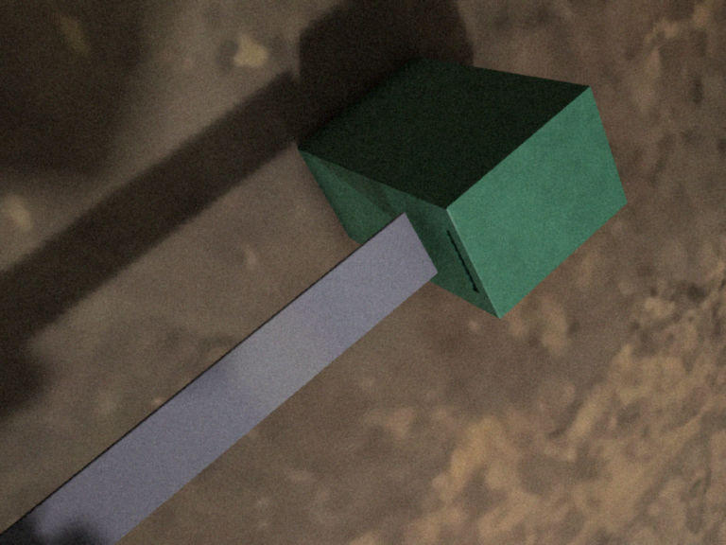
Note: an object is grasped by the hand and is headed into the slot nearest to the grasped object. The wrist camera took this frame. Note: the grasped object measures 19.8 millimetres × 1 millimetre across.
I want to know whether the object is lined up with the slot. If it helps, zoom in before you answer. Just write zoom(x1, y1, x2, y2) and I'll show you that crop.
zoom(170, 50, 550, 430)
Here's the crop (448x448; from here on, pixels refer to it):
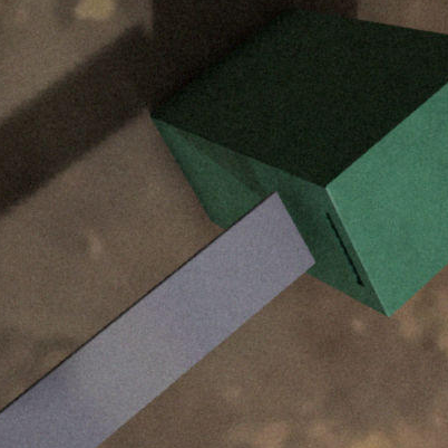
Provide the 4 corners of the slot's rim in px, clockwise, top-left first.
(320, 209), (328, 212), (365, 287), (356, 283)
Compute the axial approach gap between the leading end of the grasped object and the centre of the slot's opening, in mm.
4.4
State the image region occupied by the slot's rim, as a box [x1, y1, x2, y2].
[320, 209, 365, 287]
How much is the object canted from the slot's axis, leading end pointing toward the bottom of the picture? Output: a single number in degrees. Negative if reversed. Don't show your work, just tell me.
1
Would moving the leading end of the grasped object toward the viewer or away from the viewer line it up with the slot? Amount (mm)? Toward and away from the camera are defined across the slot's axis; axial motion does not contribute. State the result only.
1.2 mm toward
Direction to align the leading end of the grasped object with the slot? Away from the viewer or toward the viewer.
Toward
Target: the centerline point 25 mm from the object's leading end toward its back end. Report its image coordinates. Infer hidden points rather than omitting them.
(206, 300)
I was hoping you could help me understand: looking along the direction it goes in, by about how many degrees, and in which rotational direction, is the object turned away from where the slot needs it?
5° counterclockwise
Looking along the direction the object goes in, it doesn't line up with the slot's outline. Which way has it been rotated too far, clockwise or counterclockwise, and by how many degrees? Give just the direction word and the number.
counterclockwise 5
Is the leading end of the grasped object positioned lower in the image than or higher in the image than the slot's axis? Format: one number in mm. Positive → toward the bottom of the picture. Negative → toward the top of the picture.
-10.1
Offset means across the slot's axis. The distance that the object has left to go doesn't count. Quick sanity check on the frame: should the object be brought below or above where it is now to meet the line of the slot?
Below
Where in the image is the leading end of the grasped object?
(295, 227)
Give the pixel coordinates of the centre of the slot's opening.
(343, 249)
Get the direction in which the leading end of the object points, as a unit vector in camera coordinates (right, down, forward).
[0.75, -0.61, 0.25]
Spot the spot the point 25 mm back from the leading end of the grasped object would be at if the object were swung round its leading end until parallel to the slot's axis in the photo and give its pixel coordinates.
(207, 302)
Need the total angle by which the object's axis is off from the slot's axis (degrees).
1
